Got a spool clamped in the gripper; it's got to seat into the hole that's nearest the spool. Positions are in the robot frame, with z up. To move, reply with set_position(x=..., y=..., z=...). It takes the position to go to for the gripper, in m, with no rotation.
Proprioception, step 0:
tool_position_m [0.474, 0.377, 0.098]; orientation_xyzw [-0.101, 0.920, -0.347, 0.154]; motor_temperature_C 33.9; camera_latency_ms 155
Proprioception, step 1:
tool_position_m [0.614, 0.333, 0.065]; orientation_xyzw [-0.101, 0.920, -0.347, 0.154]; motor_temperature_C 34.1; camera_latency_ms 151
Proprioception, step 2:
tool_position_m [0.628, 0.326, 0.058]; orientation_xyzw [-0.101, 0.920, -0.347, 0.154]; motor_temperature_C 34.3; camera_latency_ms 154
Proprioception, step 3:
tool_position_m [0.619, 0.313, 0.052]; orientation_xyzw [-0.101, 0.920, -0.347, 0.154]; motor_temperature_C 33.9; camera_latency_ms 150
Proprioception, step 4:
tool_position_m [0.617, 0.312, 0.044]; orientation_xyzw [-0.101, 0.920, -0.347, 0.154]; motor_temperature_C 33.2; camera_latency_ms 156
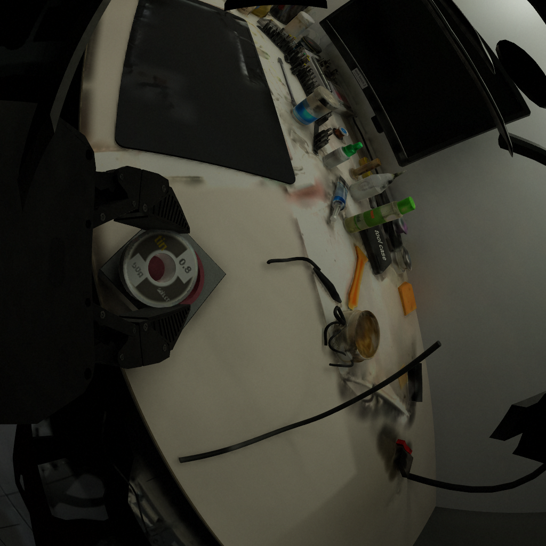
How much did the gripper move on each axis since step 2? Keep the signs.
[-0.011, -0.014, -0.014]
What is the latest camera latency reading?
156 ms
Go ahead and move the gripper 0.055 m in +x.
set_position(x=0.672, y=0.312, z=0.044)
